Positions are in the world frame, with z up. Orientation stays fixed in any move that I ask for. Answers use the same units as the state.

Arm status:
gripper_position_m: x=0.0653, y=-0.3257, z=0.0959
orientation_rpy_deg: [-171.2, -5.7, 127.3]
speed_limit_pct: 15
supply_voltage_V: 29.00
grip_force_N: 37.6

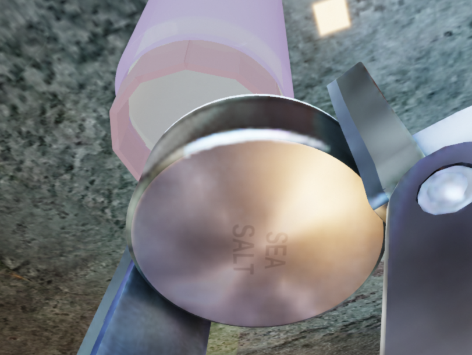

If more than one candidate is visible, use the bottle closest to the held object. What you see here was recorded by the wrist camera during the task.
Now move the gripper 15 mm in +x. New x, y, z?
x=0.0803, y=-0.3257, z=0.0959
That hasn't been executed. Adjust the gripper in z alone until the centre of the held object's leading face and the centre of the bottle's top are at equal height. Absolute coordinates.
x=0.0653, y=-0.3257, z=0.0805
